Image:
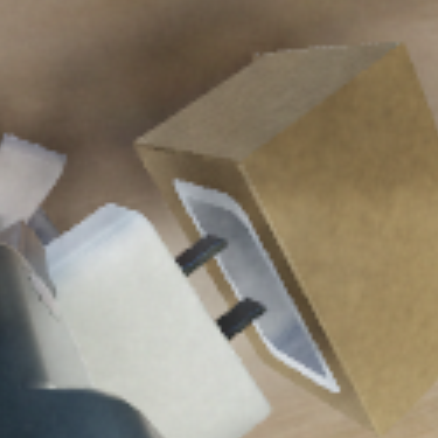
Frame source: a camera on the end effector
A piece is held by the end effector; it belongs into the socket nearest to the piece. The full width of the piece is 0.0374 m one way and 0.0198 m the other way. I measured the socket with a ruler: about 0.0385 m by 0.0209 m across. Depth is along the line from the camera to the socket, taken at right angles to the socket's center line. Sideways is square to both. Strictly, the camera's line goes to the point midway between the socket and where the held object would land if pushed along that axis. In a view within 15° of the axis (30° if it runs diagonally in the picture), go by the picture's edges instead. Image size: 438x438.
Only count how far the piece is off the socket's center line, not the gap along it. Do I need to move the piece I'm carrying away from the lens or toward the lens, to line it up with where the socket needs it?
I need to move it away from the lens.
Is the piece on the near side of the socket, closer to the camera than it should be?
Yes
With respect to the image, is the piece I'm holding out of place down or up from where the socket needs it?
up
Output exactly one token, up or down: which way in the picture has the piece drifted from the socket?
up
